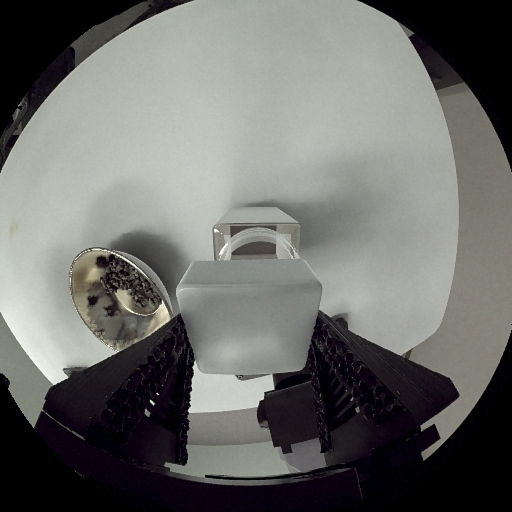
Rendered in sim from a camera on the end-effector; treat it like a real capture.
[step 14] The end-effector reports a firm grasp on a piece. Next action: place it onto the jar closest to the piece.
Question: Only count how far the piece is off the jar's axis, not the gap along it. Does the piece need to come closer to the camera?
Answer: Yes.
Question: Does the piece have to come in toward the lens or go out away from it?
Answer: in
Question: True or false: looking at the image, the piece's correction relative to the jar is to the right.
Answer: True
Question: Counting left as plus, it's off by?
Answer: 7.1 mm
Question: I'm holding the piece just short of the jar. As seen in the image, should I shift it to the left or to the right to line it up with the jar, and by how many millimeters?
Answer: To the right, 7.1 mm
